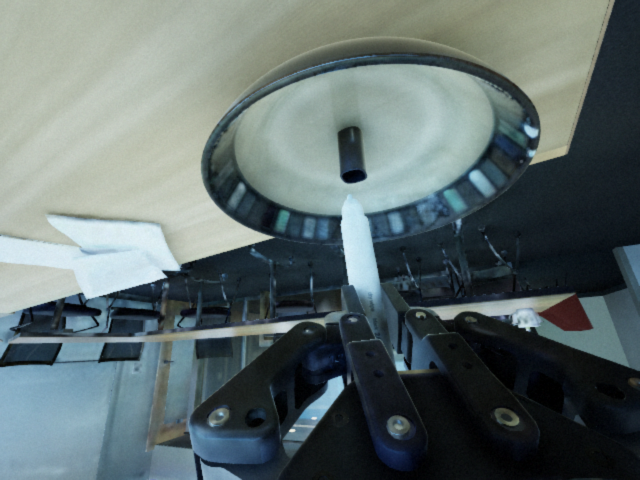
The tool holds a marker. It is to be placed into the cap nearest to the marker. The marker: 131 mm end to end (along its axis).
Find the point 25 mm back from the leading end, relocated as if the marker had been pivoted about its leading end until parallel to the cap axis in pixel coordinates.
x=352, y=227
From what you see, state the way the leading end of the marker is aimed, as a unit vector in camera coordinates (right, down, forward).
[-0.07, -0.84, 0.54]
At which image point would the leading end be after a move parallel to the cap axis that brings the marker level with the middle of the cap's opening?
x=348, y=185
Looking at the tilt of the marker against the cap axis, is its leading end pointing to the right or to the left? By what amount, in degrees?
3° left
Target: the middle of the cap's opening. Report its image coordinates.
x=353, y=176
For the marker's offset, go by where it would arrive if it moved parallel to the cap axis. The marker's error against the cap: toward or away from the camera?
Away
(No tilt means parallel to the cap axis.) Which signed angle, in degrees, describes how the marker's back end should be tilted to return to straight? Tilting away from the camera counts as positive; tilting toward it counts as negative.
+12°
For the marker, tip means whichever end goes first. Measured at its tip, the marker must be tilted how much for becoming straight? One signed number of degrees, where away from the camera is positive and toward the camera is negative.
-12°
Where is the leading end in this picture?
x=349, y=195
